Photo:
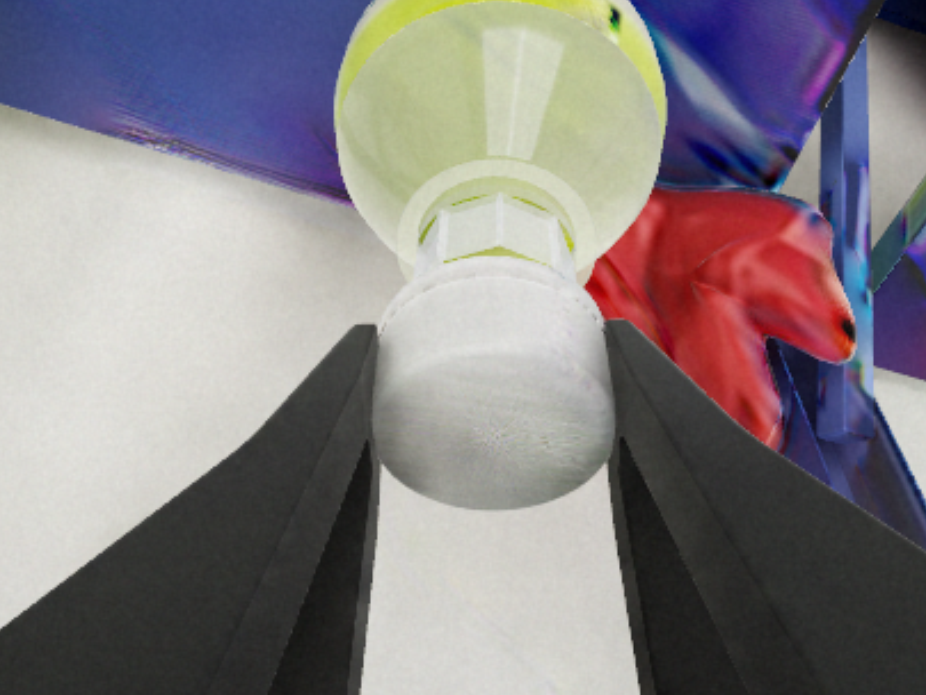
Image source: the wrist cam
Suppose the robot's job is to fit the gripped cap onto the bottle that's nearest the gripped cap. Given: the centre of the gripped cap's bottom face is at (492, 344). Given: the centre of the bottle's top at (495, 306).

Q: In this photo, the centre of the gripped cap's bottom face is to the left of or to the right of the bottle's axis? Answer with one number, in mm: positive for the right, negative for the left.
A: -0.5
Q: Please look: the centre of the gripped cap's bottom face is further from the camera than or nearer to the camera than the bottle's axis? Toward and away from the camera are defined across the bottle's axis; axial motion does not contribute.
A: Nearer
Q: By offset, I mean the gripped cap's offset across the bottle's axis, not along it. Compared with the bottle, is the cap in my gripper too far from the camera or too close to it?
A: It's too close to the camera.
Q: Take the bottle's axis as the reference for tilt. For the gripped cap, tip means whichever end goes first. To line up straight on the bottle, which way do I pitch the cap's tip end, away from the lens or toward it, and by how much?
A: Away from the lens, 3°
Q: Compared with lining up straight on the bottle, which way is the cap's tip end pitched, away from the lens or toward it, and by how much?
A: Toward the lens, 3°
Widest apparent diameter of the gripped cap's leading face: 227 px
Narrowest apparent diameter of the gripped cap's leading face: 165 px
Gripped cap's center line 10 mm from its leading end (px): (492, 401)
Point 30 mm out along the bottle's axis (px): (496, 471)
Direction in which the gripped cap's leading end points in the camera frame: [0.01, -0.56, 0.83]
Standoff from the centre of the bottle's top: 9.8 mm
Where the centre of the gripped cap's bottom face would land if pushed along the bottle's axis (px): (492, 298)
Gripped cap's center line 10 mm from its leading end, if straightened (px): (492, 398)
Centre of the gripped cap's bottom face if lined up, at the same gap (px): (495, 352)
